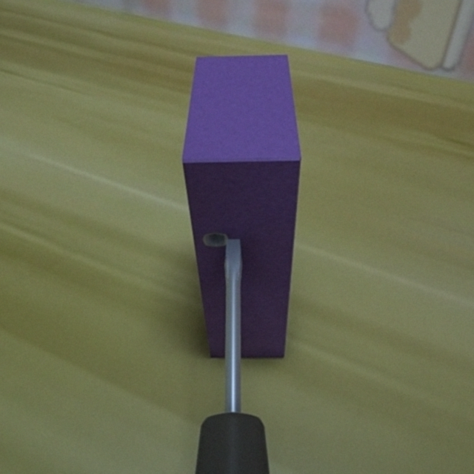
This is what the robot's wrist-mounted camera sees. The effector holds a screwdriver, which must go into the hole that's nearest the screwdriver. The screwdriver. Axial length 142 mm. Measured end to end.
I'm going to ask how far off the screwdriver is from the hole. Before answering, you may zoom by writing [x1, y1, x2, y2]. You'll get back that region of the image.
[150, 170, 310, 330]
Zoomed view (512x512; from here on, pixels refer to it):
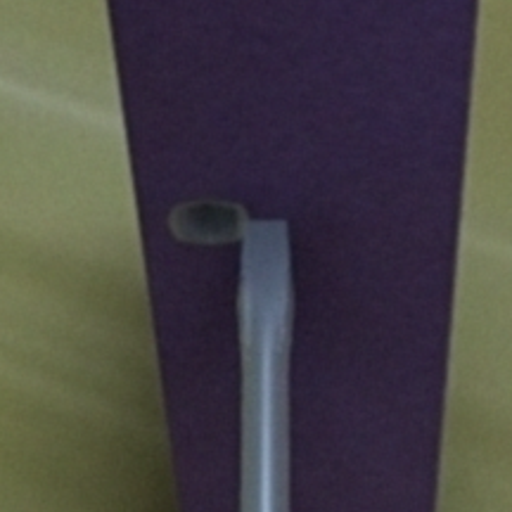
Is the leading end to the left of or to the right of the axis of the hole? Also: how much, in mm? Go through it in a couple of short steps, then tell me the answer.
Leading end at (266, 223), hole at (209, 222)
Gap along the axis ≈ 2.3 mm
Pushed straight in, it lands at (266, 202)
Its miss has a component of 56.2 px to the right
Scale that way ≈ 12.02 px/mm
Offset = 56.2 / 12.02 = 4.7 mm
So: 4.7 mm right
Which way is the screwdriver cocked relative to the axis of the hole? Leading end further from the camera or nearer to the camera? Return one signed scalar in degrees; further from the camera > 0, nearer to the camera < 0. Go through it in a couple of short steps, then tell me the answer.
If it were straight, the screwdriver would be seen about 47° from end-on
It's seen about 53° from end-on
Its tail end leans 53 - 47 = 6° further from the camera, so its leading end points nearer to the camera
So: -6
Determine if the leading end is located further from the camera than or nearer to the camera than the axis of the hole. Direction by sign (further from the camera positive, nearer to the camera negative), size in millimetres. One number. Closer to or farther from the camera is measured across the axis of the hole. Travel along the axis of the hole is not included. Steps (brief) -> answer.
Leading end at (266, 223), hole at (209, 222)
Gap along the axis ≈ 2.3 mm
Pushed straight in, it lands at (266, 202)
Its miss has a component of 22.5 px nearer to the camera
Scale that way ≈ 8.19 px/mm
Offset = 22.5 / 8.19 = 2.7 mm
So: -2.7
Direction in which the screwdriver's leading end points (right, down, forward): [0.00, -0.80, 0.60]
